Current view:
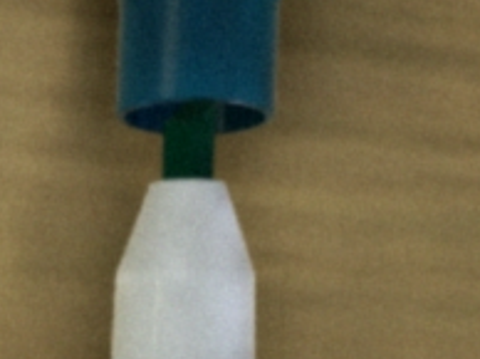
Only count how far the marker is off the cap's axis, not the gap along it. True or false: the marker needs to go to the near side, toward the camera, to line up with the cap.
False

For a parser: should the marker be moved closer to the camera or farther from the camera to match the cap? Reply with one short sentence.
It should be moved farther from the camera.

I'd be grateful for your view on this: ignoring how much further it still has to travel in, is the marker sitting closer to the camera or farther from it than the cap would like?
closer

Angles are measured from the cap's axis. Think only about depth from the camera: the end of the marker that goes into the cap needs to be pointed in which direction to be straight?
Away from the camera
